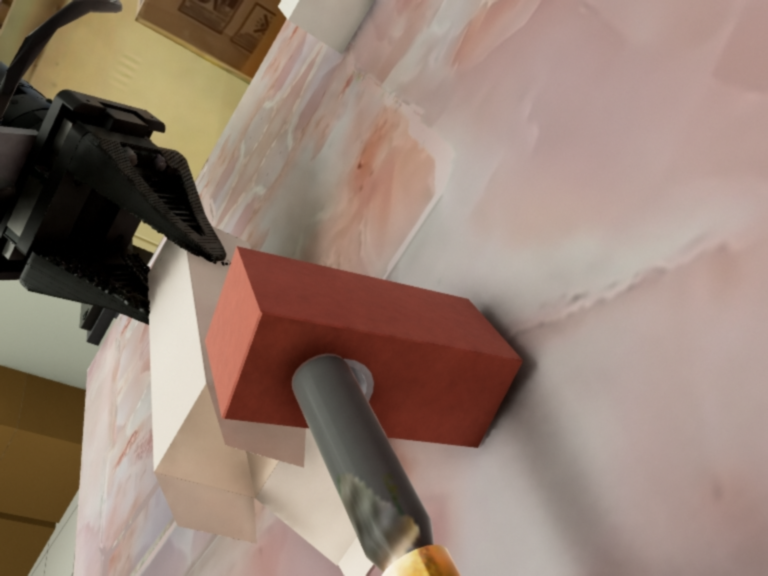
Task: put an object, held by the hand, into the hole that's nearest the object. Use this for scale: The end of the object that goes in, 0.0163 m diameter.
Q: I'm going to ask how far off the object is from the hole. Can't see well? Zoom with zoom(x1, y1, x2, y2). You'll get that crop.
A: zoom(140, 260, 450, 570)
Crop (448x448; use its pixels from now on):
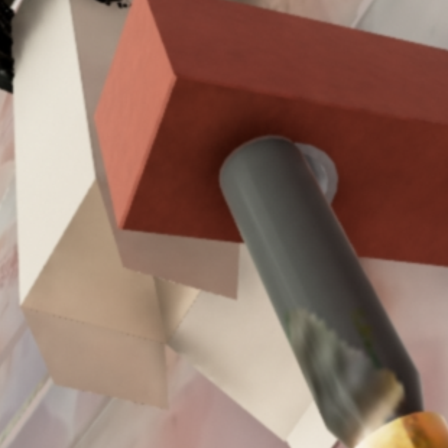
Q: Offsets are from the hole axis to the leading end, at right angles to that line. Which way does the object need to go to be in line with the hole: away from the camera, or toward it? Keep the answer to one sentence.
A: It needs to go away from the camera.
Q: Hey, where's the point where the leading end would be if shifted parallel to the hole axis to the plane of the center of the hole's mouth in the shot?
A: (255, 158)
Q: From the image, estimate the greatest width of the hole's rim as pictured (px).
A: 91
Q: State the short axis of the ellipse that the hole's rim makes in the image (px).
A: 70
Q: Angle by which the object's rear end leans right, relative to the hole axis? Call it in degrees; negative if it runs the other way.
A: 2
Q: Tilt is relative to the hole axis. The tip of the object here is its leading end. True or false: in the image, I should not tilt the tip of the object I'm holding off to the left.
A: True
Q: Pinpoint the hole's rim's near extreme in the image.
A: (269, 157)
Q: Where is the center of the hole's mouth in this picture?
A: (284, 190)
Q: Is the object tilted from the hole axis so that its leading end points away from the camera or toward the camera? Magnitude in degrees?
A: 14 degrees toward
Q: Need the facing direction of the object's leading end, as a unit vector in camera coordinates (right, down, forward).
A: [-0.40, -0.62, 0.67]
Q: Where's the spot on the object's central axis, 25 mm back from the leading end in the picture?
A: (309, 269)
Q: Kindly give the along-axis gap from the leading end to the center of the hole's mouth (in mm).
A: 3
